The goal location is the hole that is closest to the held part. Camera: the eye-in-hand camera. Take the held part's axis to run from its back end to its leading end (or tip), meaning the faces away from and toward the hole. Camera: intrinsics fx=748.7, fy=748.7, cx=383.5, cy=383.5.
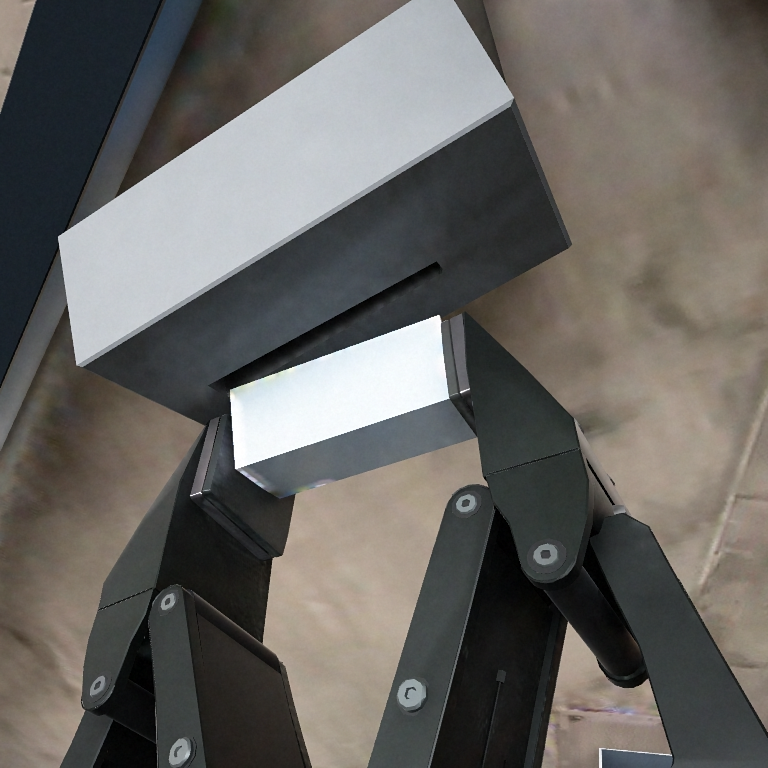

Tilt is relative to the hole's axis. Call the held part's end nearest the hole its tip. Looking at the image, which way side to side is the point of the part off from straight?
Right
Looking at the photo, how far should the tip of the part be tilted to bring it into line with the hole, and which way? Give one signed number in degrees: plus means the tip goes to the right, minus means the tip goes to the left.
-11°
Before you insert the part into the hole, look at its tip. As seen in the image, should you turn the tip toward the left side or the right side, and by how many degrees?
The left side, 11 degrees
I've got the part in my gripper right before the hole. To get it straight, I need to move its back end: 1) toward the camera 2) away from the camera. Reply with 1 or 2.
2
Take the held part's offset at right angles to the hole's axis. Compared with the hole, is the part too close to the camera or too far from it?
Too far
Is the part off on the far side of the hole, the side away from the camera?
Yes
